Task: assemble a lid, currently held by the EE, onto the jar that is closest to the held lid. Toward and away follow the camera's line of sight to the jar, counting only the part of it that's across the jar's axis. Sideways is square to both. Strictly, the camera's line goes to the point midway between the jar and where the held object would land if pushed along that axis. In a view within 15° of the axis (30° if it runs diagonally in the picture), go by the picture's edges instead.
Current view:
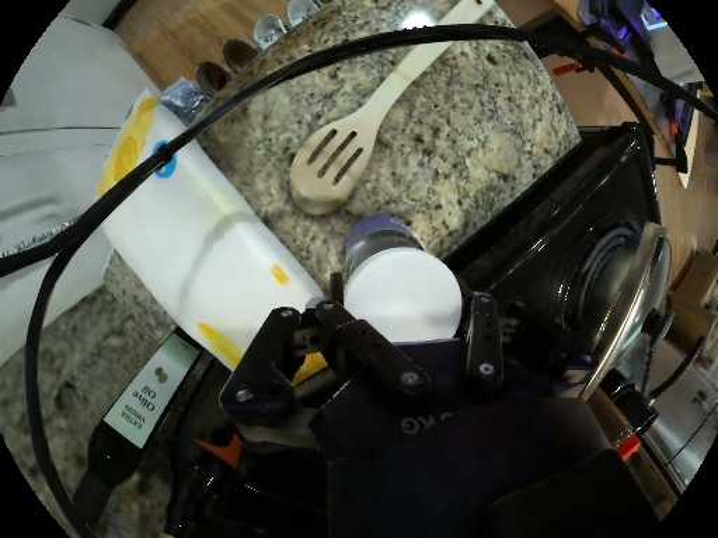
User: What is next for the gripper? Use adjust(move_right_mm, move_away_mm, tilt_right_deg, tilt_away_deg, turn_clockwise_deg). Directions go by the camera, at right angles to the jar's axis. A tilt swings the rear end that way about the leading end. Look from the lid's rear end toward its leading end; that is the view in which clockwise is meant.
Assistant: adjust(0.1, 4.0, -5, 10, 0)
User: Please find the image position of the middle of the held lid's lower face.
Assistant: (400, 307)
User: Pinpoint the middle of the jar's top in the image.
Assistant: (390, 279)
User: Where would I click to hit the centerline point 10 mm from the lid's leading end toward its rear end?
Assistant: (405, 313)
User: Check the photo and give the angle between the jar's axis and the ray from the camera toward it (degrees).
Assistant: 25.9°
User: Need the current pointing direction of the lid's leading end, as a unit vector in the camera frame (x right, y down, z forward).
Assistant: [-0.07, -0.18, 0.98]
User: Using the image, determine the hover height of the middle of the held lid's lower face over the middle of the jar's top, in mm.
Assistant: 45.1 mm
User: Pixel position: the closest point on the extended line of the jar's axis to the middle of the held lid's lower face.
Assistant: (403, 312)
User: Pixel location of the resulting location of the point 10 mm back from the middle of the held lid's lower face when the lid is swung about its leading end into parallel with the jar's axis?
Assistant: (404, 316)
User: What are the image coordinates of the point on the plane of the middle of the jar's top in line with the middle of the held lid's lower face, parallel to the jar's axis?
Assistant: (388, 275)
